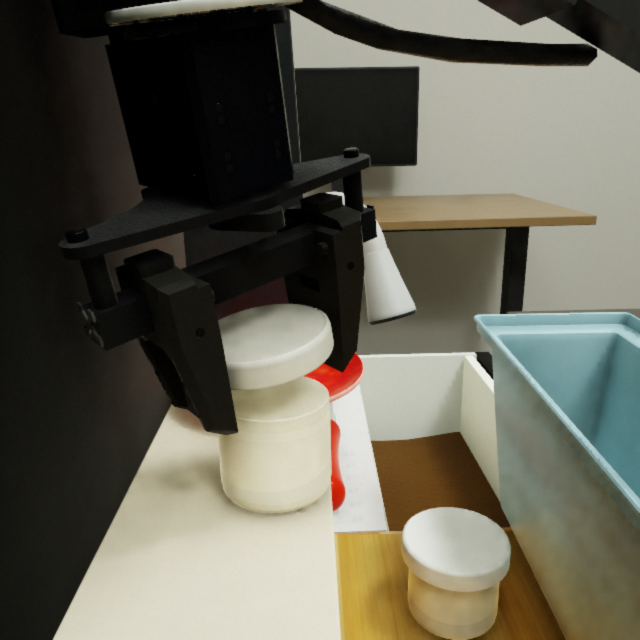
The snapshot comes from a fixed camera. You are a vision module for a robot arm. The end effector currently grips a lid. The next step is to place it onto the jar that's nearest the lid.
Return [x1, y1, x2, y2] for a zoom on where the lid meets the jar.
[80, 230, 320, 470]
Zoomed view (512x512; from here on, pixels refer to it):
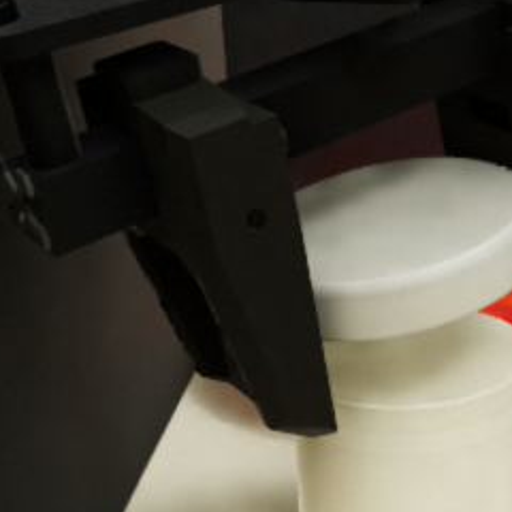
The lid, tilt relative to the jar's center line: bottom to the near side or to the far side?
far side
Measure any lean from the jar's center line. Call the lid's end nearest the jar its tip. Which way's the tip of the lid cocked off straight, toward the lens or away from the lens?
Away
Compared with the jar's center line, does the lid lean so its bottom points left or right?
right
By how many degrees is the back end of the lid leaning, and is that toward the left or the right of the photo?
8°, toward the left.
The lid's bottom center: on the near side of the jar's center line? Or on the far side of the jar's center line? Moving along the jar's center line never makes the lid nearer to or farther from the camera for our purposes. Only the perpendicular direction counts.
near side
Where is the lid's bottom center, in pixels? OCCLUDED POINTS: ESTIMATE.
(397,265)
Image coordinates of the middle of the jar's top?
(411,351)
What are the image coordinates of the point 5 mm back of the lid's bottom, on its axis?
(390,236)
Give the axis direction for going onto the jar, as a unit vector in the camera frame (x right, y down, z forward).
[0.02, 0.95, 0.30]
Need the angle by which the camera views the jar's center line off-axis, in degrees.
66
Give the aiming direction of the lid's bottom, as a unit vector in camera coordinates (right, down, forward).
[0.16, 0.90, 0.40]
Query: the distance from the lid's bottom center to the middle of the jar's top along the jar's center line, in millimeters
18
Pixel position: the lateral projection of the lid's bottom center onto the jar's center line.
(406,247)
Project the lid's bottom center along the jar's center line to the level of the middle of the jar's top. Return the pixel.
(402,372)
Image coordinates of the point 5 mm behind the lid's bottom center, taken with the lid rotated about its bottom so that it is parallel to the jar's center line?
(395,234)
